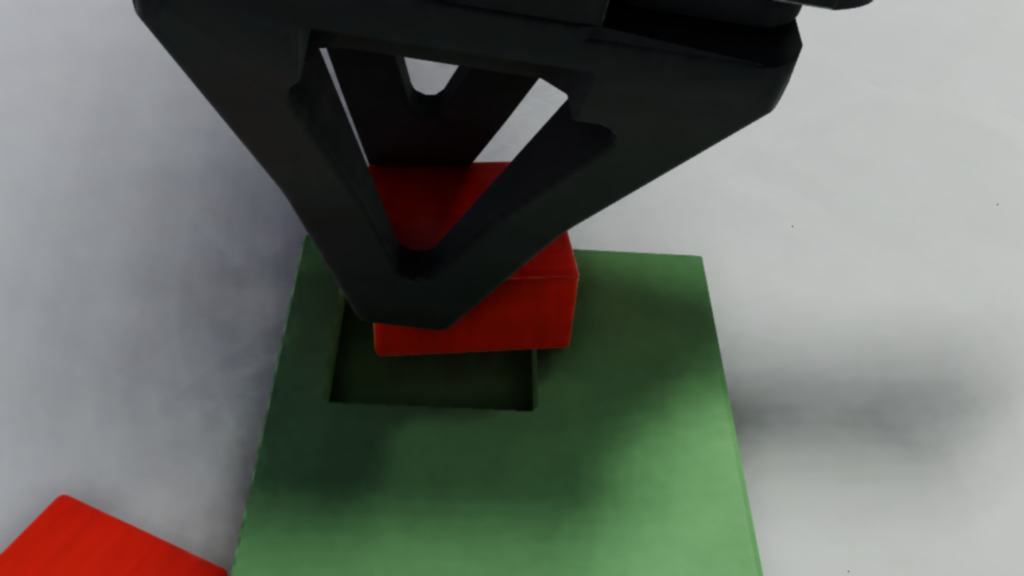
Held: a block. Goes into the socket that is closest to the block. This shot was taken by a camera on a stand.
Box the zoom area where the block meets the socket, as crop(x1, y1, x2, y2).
crop(250, 46, 780, 576)
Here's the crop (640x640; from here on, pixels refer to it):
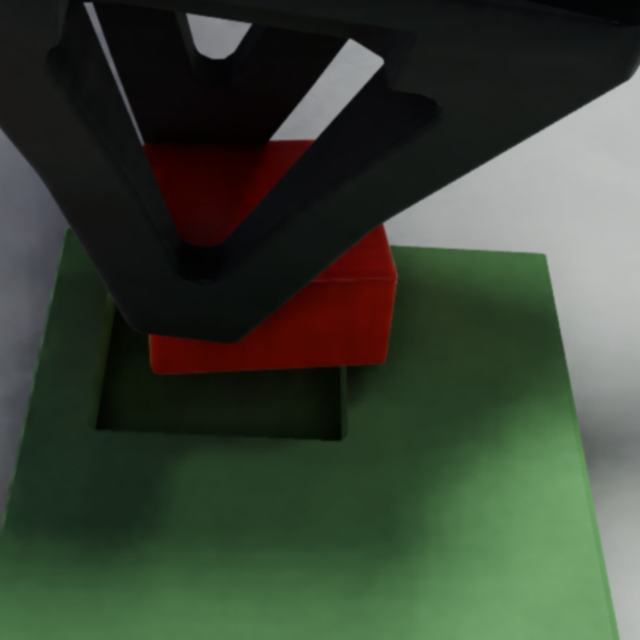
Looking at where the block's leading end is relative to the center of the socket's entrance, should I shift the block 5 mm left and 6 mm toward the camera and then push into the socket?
Not yet. Twist the block 8 degrees clockwise, as seen from its rear end. Then make that move, and slide it straight in.
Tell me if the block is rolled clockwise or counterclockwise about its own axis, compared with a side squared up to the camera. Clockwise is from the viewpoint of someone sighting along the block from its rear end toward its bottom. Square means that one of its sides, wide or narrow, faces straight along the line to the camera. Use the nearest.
Counterclockwise
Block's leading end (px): (258, 293)
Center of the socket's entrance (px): (223, 344)
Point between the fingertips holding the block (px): (193, 238)
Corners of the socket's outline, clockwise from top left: (113, 259), (344, 271), (348, 441), (84, 429)
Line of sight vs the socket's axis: 46 degrees
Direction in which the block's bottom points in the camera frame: [-0.06, 0.75, 0.66]
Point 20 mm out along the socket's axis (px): (227, 233)
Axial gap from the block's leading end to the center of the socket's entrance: 4 mm
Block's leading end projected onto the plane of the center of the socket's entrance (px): (257, 314)
